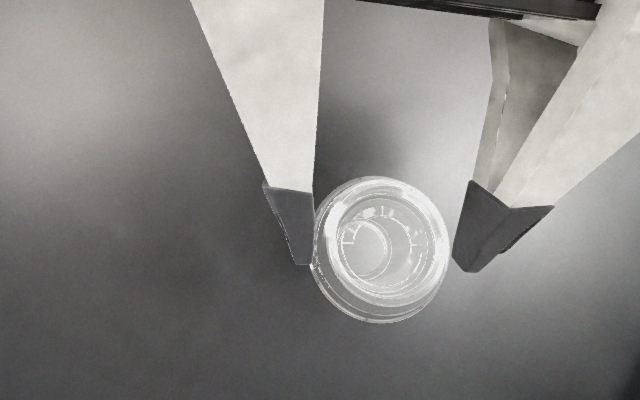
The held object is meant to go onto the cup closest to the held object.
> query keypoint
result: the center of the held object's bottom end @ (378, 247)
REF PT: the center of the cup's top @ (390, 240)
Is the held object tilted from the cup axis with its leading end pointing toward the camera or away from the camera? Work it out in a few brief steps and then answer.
Leading end at (378, 247)
10 mm back along its center line: (387, 243)
If it were straight, that would be at (389, 244)
The difference has a component of 1.5 px toward the camera
At about 3.08 px/mm, that's 1.5 / 3.08 = 0.5 mm
Its back end leans asin(0.5 / 10) = 3° that way, so its leading end points away from the camera
=> away

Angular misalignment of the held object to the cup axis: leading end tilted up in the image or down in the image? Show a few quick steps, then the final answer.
Leading end at (378, 247)
10 mm back along its center line: (387, 243)
If it were straight, that would be at (389, 244)
The difference has a component of 1.1 px up in the image
At about 3.3 px/mm, that's 1.1 / 3.3 = 0.3 mm
Its back end leans asin(0.3 / 10) = 2° that way, so its leading end points down in the image
=> down

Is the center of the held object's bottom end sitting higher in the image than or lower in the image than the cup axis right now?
lower

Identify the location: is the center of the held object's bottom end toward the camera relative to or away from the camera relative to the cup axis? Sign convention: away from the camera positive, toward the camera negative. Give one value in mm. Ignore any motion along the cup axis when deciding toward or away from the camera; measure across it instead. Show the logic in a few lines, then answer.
Leading end at (378, 247), cup at (390, 240)
Gap along the axis ≈ 3.7 mm
Pushed straight on, it lands at (375, 248)
Its miss has a component of 16.5 px toward the camera
Scale that way ≈ 2.79 px/mm
Offset = 16.5 / 2.79 = 5.9 mm
=> -5.9

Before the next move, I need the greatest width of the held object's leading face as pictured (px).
149 px

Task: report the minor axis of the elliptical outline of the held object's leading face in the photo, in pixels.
138 px

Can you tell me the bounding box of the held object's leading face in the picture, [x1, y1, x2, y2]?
[307, 176, 447, 322]

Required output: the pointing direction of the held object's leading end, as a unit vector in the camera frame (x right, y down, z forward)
[-0.13, 0.22, 0.97]

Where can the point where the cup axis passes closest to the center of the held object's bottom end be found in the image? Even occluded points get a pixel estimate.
(394, 239)
